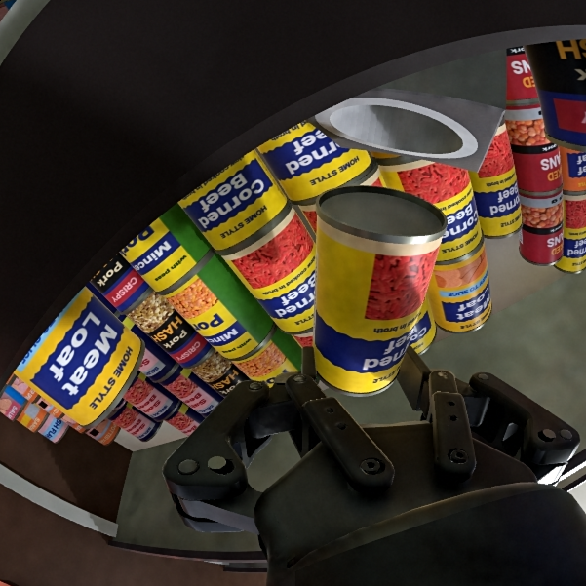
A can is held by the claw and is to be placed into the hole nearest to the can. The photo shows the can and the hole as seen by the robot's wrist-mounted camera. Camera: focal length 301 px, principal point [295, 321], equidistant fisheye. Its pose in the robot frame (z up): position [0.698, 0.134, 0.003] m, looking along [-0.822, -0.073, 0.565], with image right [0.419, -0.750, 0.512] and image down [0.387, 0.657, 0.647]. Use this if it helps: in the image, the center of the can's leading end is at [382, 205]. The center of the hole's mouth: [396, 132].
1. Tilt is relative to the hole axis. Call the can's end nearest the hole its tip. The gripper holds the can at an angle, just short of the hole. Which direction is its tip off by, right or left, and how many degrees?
Left, 2.8 degrees
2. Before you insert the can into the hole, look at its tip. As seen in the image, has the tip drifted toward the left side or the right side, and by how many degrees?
The left side, 2.8 degrees
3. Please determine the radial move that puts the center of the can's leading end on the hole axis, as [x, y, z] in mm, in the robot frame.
[0.3, -0.3, 0.3]
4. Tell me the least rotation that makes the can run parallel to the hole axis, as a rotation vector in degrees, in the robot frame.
[-18, 12, -11]
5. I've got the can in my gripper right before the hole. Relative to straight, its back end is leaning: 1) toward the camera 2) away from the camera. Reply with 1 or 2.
2
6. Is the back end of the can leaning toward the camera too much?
No
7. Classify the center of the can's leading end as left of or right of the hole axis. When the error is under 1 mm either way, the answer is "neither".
neither
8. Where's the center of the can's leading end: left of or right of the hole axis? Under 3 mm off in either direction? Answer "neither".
neither
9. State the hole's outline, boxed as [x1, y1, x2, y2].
[329, 105, 463, 154]
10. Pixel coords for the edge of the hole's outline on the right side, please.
[460, 148]
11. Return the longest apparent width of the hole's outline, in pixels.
136 px
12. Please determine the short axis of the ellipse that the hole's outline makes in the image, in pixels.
41 px
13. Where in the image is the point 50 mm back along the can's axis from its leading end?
[367, 302]
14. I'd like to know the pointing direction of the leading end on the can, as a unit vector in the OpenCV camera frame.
[-0.01, -0.73, -0.69]
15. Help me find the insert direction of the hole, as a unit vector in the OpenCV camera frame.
[0.16, -0.92, -0.35]
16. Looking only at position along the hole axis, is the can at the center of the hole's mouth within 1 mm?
no
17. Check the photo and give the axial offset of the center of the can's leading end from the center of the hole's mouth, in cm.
3.16 cm
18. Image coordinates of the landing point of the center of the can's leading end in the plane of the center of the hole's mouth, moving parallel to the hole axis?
[395, 132]
